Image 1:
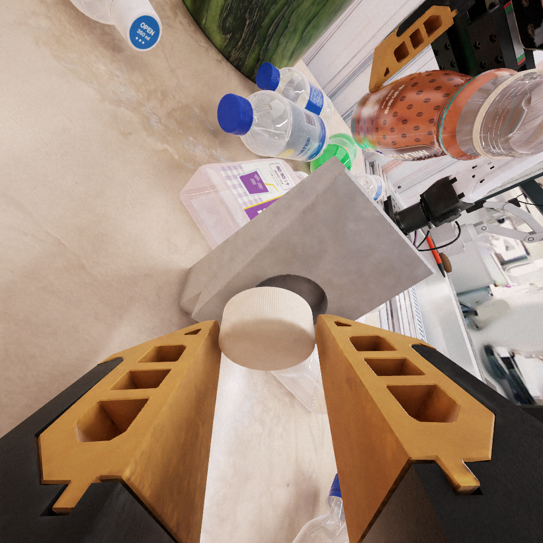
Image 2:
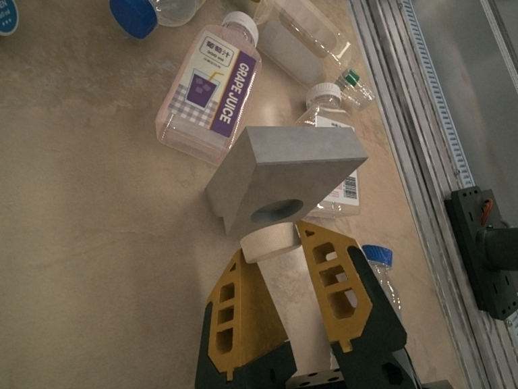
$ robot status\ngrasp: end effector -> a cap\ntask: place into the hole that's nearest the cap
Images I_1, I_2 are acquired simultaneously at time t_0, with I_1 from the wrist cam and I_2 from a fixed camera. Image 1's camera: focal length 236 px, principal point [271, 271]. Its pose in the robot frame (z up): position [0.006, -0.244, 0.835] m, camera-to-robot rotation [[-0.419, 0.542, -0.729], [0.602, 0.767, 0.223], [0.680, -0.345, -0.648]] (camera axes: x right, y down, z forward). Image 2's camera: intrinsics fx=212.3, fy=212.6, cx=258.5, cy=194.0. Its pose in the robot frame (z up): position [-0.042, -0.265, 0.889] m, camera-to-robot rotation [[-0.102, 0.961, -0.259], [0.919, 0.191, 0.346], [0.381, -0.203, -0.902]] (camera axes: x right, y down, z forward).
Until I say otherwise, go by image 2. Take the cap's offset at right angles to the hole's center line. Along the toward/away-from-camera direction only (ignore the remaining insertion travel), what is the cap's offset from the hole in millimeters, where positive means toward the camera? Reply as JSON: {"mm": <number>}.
{"mm": 1.9}
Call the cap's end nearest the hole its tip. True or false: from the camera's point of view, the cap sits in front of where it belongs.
True
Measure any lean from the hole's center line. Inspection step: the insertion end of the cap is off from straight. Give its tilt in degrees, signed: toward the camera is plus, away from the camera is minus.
4°
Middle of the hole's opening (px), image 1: [287, 306]
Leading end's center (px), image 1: [267, 318]
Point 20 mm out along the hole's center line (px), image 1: [288, 342]
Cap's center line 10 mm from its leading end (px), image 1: [267, 339]
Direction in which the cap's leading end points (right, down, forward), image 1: [0.01, -0.64, 0.77]
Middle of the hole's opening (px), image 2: [277, 212]
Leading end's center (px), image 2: [267, 233]
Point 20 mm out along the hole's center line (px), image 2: [286, 241]
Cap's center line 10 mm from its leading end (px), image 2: [272, 248]
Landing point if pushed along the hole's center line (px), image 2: [262, 215]
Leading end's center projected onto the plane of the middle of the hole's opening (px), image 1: [269, 298]
